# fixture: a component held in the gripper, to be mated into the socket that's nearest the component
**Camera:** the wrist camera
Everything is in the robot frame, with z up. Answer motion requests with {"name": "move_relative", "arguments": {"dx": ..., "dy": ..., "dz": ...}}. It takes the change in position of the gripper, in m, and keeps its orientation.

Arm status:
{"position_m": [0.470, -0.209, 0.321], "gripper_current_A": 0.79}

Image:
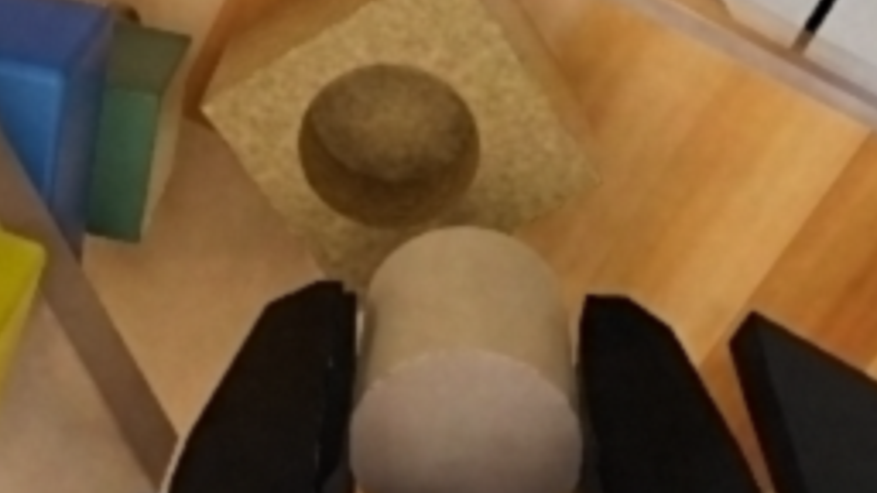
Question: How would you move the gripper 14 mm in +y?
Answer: {"name": "move_relative", "arguments": {"dx": 0.000, "dy": 0.014, "dz": 0.000}}
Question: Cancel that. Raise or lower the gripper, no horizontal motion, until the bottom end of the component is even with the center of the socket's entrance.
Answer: {"name": "move_relative", "arguments": {"dx": 0.000, "dy": 0.000, "dz": -0.031}}
